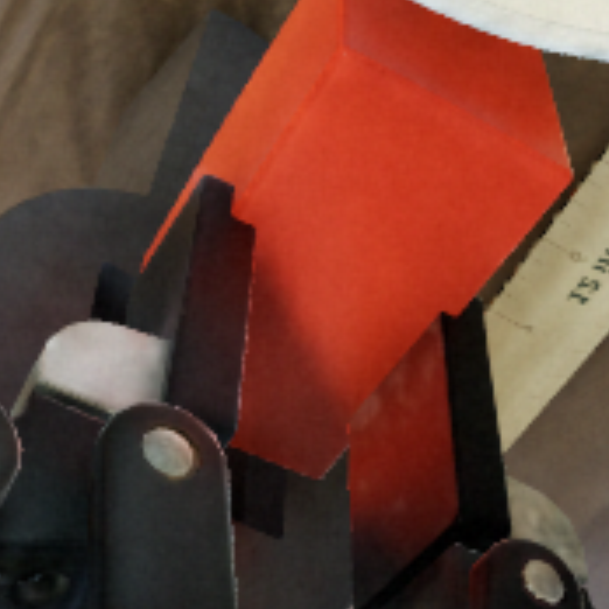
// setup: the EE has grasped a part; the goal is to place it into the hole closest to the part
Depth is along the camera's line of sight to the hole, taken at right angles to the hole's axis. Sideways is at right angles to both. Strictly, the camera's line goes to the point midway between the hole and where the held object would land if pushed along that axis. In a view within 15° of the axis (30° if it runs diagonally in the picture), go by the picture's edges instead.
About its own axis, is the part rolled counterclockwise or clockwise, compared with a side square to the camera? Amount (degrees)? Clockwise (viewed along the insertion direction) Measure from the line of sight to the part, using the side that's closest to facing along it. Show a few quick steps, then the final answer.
Across its leading end, its midline runs from (129, 325) to (320, 407)
Square to the camera, that would run from (141, 301) to (313, 432)
So it's rolled about 21° counterclockwise
=> counterclockwise, 21°

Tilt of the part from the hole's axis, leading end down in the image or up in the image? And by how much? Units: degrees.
down, 8°

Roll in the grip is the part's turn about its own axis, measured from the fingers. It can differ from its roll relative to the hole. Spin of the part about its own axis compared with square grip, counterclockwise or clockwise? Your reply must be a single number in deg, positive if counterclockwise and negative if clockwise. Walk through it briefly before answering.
Across its leading end, its midline runs from (129, 325) to (320, 407)
Square in the fingers, that would run from (129, 326) to (320, 405)
So it's rolled about 1° clockwise
=> -1

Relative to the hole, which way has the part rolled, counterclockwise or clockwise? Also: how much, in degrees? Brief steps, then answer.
Across its leading end, its midline runs from (129, 325) to (320, 407)
Matched to the hole, that would run from (128, 327) to (320, 404)
So it's rolled about 2° clockwise
=> clockwise, 2°
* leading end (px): (227, 367)
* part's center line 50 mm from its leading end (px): (435, 97)
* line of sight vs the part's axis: 51°
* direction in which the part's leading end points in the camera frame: [-0.56, 0.61, 0.56]
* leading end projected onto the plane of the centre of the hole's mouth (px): (192, 399)
